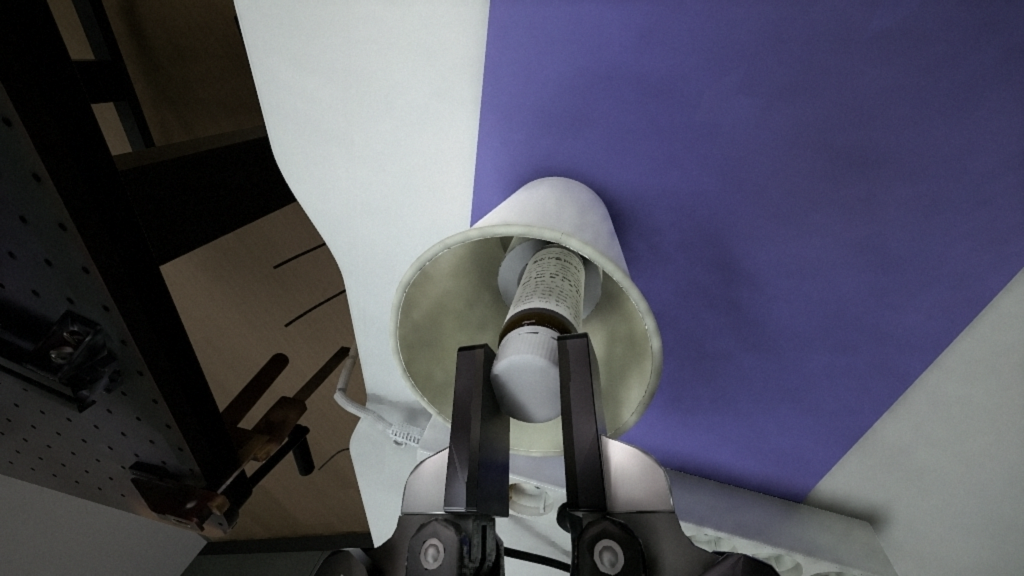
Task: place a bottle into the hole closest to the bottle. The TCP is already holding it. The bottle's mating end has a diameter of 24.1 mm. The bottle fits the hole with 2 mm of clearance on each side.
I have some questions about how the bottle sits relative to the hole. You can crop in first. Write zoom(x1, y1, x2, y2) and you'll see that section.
zoom(380, 120, 730, 470)
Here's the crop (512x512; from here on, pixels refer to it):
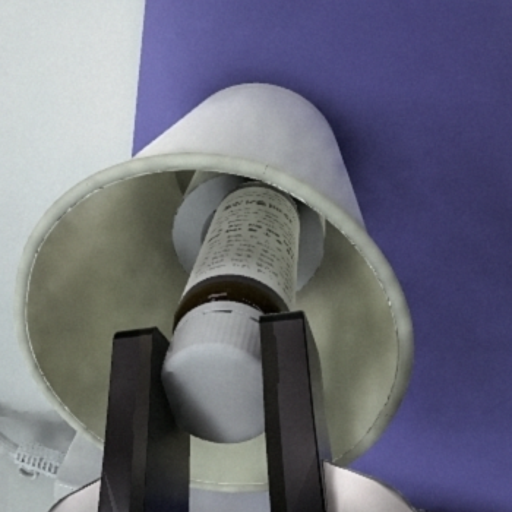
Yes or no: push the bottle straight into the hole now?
No. Tilt the bottle's back end 5 deg away from the viewer, pivoting on its leading end. Shift the bottle 1.7 mm to the left and 10.6 mm away from the viewer. Then push it straight in.
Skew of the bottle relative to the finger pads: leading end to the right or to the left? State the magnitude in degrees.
right, 1 deg
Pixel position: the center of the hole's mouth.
(246, 242)
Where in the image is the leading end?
(257, 218)
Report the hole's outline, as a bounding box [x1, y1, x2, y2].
[200, 201, 292, 281]
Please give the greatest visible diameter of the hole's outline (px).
93 px
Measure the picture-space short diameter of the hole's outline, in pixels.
79 px
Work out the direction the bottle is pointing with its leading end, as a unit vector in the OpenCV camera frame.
[0.19, -0.42, 0.89]
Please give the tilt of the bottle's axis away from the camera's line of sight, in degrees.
23 deg
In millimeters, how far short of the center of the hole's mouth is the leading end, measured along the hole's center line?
3.2 mm
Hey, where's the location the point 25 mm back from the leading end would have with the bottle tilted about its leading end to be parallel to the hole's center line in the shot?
(247, 264)
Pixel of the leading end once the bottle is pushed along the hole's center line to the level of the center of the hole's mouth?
(259, 213)
